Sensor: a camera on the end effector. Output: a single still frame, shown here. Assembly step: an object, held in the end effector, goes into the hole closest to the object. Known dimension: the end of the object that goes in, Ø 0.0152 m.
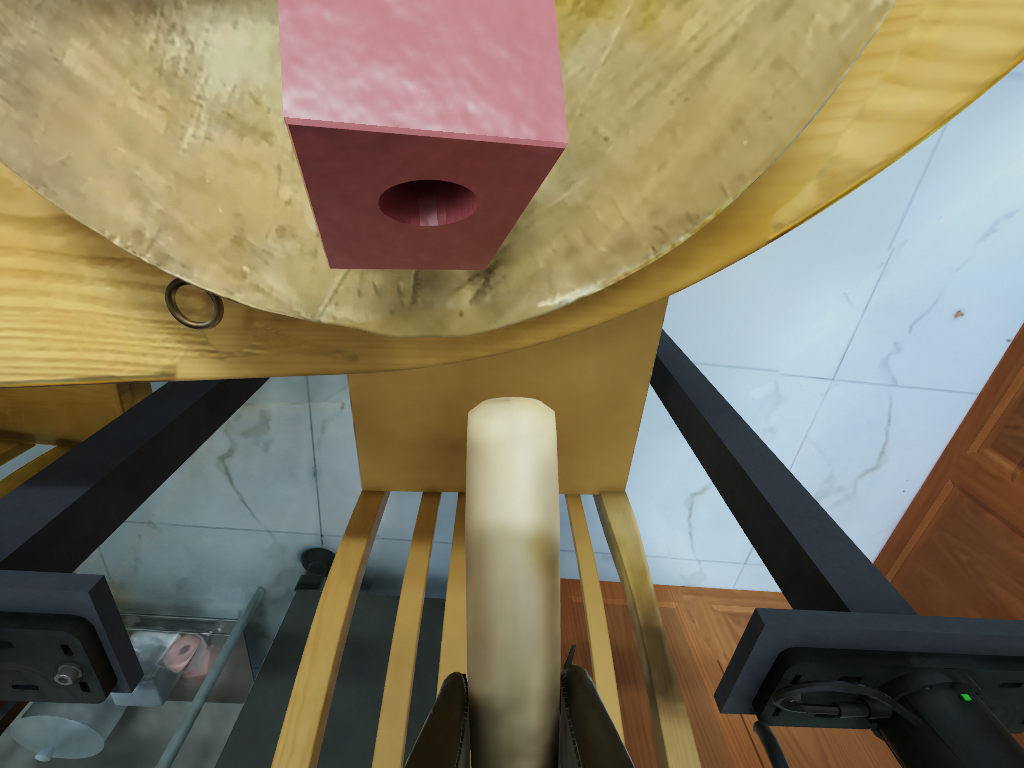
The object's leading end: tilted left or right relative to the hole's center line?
right

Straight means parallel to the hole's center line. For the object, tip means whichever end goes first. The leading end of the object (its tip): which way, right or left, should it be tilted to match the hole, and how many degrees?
Left, 3°
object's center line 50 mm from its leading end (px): [513, 682]
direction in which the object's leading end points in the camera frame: [-0.01, -0.99, -0.17]
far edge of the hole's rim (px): [433, 225]
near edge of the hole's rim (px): [423, 179]

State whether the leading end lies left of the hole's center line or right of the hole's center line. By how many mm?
right, 11 mm
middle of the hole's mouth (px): [429, 205]

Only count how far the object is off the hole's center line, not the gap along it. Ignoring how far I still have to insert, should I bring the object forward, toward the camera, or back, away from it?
I should bring it back.

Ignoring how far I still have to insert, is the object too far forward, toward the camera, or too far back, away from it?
It's too far forward.

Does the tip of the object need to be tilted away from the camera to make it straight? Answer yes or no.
yes
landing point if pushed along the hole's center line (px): [493, 186]
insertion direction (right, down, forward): [-0.08, -0.99, 0.08]
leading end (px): [511, 400]
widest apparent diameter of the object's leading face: 80 px
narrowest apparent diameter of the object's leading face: 16 px
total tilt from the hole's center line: 15 degrees
